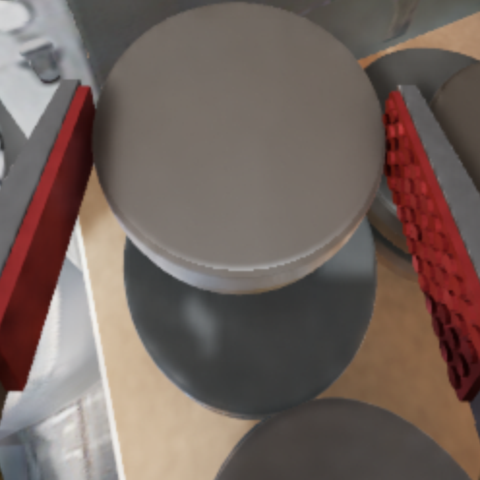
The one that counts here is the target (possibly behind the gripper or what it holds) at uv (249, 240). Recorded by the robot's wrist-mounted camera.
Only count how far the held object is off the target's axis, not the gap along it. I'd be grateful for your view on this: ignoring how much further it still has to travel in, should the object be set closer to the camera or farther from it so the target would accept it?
closer
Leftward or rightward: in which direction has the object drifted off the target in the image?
Leftward
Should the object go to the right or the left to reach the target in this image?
The right
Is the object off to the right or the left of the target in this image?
The left
